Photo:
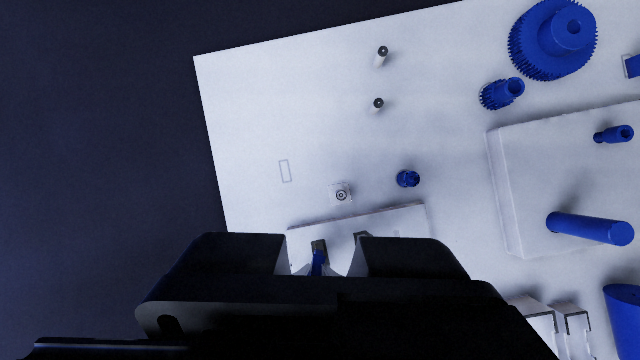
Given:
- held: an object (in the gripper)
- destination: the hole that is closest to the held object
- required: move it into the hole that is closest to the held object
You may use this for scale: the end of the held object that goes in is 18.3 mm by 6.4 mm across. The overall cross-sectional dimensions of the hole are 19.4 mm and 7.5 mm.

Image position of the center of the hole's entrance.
(320, 254)

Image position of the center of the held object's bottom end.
(316, 259)

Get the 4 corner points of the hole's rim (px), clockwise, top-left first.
(313, 243), (322, 242), (327, 265), (318, 267)

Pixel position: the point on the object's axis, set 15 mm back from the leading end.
(316, 271)

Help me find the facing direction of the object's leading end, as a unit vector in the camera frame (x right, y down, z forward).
[0.01, -0.21, 0.98]

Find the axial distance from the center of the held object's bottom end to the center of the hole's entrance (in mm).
3.1 mm

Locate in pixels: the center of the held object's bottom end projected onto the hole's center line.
(320, 256)

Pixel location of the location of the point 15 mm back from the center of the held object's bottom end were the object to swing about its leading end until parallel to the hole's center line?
(315, 267)

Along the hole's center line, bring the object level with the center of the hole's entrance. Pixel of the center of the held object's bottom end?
(316, 257)

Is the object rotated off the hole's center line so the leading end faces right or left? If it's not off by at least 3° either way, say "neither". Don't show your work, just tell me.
neither

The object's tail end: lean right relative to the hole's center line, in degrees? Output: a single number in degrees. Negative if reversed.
1

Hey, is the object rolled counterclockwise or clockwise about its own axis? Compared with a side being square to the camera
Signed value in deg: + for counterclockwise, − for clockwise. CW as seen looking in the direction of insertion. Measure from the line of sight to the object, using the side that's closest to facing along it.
-12

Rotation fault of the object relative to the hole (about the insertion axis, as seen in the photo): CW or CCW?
CW

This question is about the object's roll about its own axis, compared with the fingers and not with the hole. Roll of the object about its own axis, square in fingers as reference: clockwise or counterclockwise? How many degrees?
Clockwise, 12°

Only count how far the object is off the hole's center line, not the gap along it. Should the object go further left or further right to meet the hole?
right

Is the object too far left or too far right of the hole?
left

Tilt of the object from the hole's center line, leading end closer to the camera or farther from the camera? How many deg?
Closer, 12°

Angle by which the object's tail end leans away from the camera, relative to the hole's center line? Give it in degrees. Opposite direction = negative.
12

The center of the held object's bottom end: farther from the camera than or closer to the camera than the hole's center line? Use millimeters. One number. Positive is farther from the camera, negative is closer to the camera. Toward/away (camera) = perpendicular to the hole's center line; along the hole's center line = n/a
2.9

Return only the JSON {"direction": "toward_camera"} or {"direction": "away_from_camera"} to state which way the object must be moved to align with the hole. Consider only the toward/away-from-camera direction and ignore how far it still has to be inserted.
{"direction": "toward_camera"}
